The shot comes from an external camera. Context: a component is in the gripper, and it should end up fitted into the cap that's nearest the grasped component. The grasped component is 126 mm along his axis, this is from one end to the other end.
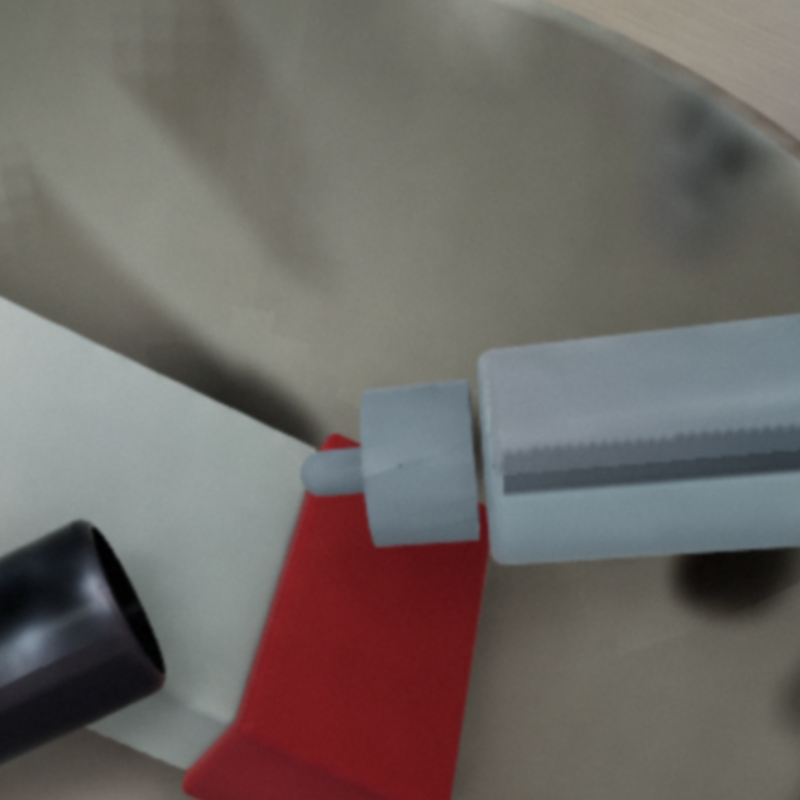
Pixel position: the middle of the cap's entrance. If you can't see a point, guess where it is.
[128, 599]
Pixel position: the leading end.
[299, 475]
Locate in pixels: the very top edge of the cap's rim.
[92, 525]
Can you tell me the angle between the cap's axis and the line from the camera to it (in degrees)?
83 deg
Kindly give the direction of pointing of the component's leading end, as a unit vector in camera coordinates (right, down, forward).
[-0.96, 0.07, 0.26]
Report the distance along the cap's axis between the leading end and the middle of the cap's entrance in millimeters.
15.9 mm
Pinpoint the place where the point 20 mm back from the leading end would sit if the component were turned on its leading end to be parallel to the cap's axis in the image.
[547, 355]
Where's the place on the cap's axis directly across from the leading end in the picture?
[311, 510]
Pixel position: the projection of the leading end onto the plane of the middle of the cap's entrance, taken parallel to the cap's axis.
[106, 569]
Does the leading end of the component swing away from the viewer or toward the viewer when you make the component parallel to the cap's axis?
toward
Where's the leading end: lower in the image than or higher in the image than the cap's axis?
higher
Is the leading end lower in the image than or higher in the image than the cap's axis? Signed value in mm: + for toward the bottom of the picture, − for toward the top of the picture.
-2.8
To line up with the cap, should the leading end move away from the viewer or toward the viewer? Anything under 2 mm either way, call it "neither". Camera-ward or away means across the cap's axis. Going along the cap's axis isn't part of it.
away
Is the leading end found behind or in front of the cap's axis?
in front
